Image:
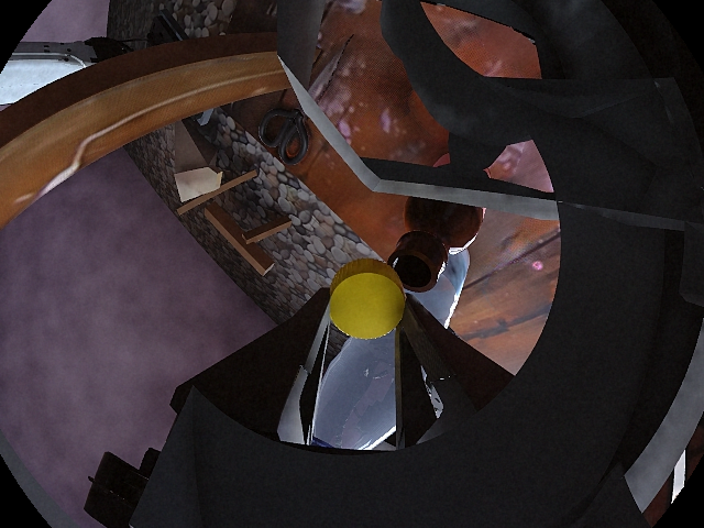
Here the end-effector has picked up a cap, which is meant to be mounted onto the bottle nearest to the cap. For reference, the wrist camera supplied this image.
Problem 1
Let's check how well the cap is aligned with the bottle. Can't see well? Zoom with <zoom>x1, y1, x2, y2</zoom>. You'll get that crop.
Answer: <zoom>300, 230, 450, 380</zoom>
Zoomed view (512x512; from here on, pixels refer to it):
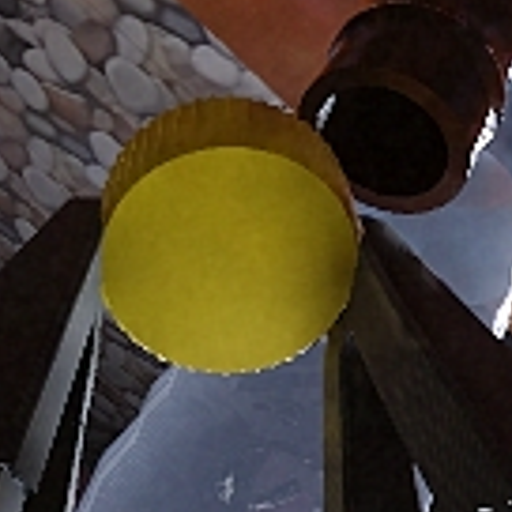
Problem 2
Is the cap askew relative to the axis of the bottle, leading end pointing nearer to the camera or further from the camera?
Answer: Further
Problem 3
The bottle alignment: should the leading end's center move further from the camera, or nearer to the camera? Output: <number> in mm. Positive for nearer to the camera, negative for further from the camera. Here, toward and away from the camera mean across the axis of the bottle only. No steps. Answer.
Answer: 5
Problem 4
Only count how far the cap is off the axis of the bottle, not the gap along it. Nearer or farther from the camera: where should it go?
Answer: nearer
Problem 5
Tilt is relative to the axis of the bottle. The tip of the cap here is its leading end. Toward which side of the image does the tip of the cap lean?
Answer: Left
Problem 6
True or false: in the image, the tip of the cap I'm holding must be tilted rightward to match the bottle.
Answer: True
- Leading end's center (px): [225, 213]
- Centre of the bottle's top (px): [382, 143]
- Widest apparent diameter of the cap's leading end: 248 px
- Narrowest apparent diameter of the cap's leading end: 223 px
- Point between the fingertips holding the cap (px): [223, 243]
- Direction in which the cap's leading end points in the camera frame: [0.02, -0.34, 0.94]
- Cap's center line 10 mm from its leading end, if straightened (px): [186, 268]
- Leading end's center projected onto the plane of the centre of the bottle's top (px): [295, 116]
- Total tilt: 35.7°
